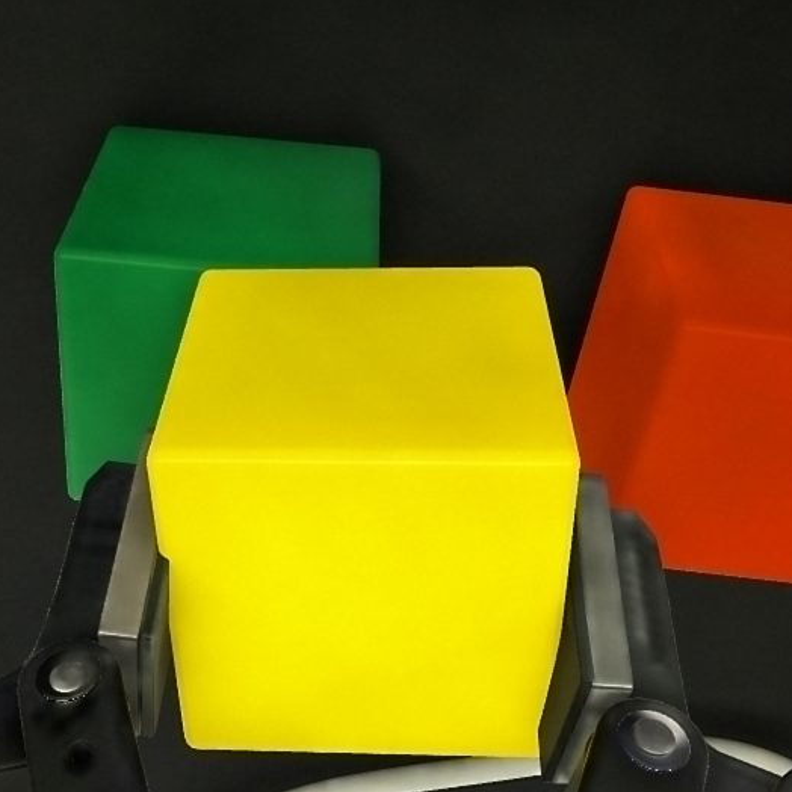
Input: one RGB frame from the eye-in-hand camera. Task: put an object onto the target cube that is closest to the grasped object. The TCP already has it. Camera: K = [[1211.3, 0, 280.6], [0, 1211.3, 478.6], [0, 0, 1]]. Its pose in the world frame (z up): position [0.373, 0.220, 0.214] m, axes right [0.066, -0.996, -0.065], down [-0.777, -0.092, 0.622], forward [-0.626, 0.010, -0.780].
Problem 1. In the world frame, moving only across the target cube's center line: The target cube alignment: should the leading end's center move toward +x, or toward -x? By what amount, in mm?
-x, 5 mm
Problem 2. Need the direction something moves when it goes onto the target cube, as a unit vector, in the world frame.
[0.00, 0.00, -1.00]
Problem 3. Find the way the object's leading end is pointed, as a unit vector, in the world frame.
[-0.05, -0.01, -1.00]
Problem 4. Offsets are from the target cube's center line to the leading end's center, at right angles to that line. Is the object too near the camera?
Yes
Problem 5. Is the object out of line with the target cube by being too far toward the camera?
Yes
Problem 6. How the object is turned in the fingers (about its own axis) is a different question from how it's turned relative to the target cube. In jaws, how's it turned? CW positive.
-7°
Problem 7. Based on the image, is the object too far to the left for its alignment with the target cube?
No
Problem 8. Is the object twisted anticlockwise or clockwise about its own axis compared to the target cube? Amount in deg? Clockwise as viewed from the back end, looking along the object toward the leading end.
Anticlockwise, 7 degrees
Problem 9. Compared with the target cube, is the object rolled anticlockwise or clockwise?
Anticlockwise
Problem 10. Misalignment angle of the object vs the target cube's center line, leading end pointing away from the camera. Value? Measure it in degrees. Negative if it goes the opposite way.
+3
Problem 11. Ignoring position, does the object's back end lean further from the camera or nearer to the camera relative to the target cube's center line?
Nearer
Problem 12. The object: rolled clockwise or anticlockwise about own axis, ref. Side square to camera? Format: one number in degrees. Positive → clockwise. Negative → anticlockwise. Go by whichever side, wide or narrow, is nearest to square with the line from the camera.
-2
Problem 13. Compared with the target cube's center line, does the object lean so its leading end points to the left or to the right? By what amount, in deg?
Right, 1 degree
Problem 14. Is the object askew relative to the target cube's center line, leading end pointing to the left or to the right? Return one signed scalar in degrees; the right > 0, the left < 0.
+1
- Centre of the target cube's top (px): (210, 401)
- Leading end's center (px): (369, 408)
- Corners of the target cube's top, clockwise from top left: (50, 251), (380, 281), (347, 530), (65, 504)
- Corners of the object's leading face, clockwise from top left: (200, 265), (540, 261), (518, 534), (225, 532)
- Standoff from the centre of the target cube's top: 4 mm
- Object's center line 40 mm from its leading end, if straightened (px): (366, 583)
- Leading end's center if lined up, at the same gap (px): (207, 417)
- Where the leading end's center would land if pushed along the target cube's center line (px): (369, 392)
